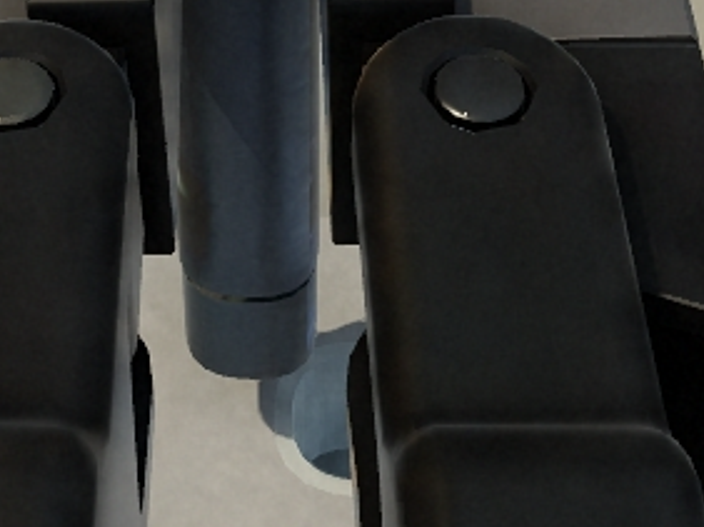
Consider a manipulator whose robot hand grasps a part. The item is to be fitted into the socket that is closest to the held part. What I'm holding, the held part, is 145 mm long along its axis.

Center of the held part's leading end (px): [251, 329]
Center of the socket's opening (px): [366, 417]
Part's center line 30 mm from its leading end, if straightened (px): [242, 65]
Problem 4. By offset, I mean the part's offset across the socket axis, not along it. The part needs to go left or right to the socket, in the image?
Right
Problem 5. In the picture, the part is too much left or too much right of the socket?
Too much left
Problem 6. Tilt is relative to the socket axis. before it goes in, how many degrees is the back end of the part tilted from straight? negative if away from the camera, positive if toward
+4.2°
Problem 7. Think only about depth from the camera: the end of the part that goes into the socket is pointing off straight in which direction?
Away from the camera
